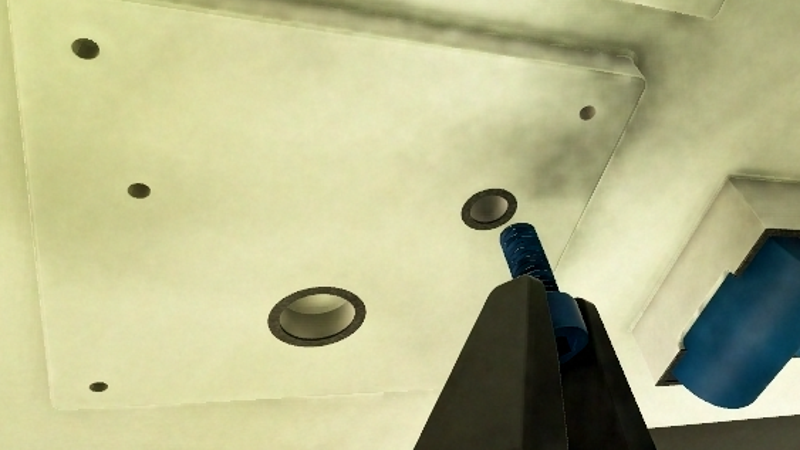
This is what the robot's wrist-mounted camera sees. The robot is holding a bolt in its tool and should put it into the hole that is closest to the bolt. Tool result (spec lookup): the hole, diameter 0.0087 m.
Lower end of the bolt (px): [516, 234]
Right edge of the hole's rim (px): [508, 203]
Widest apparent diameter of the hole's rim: 39 px
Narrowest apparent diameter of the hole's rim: 27 px
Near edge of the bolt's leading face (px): [512, 222]
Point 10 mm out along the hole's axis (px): [499, 241]
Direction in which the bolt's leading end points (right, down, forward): [-0.27, -0.62, 0.73]
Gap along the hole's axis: 9.7 mm
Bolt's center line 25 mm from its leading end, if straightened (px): [550, 329]
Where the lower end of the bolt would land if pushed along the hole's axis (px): [506, 203]
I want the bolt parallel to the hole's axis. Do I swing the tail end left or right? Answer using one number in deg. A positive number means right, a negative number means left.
0
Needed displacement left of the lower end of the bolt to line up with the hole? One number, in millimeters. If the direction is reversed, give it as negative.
4.0
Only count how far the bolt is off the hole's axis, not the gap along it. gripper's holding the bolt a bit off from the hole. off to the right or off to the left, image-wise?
to the right
